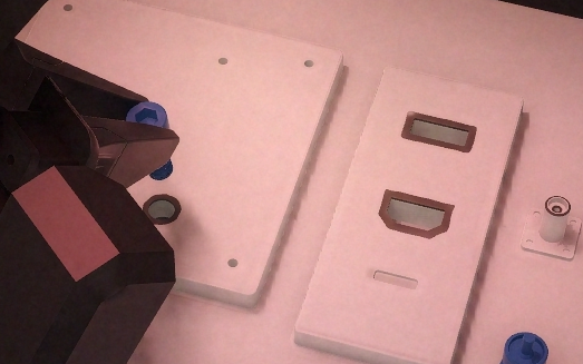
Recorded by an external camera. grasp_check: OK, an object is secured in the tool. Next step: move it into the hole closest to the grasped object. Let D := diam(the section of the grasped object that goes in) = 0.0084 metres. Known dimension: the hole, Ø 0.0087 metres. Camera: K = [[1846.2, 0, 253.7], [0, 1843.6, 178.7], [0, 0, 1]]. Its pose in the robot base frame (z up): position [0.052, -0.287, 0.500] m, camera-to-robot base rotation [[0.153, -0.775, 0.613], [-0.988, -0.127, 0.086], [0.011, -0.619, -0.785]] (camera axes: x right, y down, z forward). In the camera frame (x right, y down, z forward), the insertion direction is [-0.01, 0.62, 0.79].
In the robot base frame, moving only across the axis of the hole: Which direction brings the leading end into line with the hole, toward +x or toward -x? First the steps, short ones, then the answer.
Move to the right ≈ -0.3 mm, along [0.22, -0.98, 0.00]
Move away from the viewer ≈ -0.6 mm, along [0.98, 0.22, 0.00]
x: -0.3 × 0.22 + -0.6 × 0.98 = -0.7 mm
Final answer: -x

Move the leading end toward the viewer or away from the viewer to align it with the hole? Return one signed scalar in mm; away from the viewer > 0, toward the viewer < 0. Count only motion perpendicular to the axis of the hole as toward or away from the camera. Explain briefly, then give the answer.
Leading end at (160,170), hole at (161,209)
Gap along the axis ≈ 19.9 mm
Pushed straight in, it lands at (162,207)
Its miss has a component of 1.5 px away from the viewer
Scale that way ≈ 2.41 px/mm
Offset = 1.5 / 2.41 = 0.6 mm
Final answer: -0.6

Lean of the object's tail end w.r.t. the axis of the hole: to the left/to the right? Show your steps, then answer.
Leading end at (160,170)
20 mm back along its center line: (150,133)
If it were straight, that would be at (158,130)
The difference has a component of 8.5 px to the left
At about 3.2 px/mm, that's 8.5 / 3.2 = 2.7 mm
Its tail end leans asin(2.7 / 20) = 8° that way, so its leading end points to the right
Final answer: Left

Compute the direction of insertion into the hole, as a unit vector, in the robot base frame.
[0.00, 0.00, -1.00]

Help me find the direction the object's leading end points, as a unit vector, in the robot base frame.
[0.08, -0.12, -0.99]

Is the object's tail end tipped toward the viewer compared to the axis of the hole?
Yes

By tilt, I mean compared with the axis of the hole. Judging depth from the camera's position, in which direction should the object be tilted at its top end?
Away from the camera's position

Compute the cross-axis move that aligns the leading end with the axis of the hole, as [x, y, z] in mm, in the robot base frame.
[-0.7, 0.1, 0.0]

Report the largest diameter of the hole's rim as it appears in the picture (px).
27 px

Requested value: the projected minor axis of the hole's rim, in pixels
21 px

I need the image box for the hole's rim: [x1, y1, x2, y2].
[148, 198, 174, 219]

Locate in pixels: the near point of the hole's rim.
(162,220)

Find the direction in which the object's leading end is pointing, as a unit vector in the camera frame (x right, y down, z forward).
[0.12, 0.57, 0.81]

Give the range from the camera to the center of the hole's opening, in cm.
60.9 cm

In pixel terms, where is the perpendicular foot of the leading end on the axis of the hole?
(159,171)
